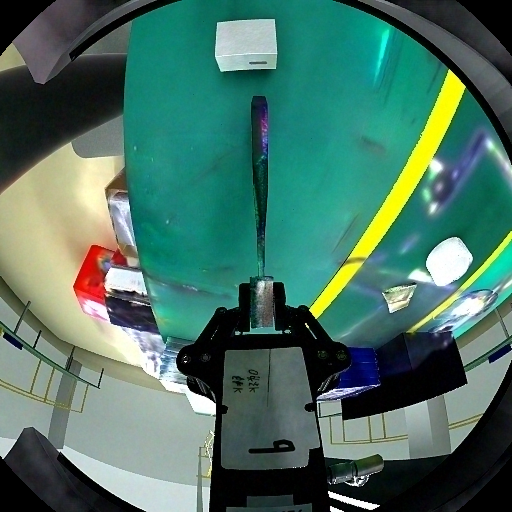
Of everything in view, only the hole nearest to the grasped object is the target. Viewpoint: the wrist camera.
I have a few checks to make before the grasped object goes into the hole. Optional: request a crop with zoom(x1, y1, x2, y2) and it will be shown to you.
zoom(190, 50, 300, 160)
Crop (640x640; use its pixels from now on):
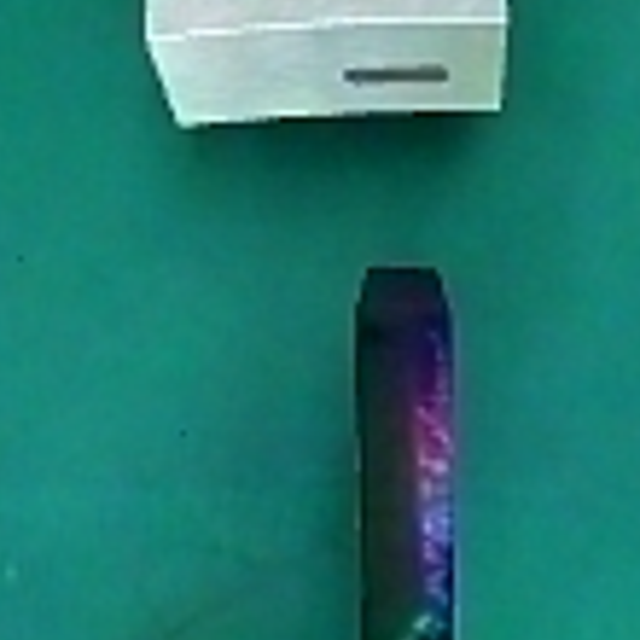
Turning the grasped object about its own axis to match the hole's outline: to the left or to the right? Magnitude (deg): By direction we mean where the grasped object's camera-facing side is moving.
Hard to tell from this view: somewhere between 30° left and 1° left. A closer look or another angle would help.
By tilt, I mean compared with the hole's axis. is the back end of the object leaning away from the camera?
no
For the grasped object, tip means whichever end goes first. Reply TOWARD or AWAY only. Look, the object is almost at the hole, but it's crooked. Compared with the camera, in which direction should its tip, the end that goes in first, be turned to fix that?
TOWARD
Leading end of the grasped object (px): (402, 270)
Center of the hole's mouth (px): (398, 75)
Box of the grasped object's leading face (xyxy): [363, 265, 440, 275]
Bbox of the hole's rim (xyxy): [344, 66, 452, 85]
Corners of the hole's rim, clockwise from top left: (344, 69), (452, 66), (451, 82), (346, 85)
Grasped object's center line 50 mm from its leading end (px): (408, 589)
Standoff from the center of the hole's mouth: 35.2 mm
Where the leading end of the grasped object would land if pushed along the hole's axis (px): (397, 75)
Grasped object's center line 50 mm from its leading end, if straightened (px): (409, 603)
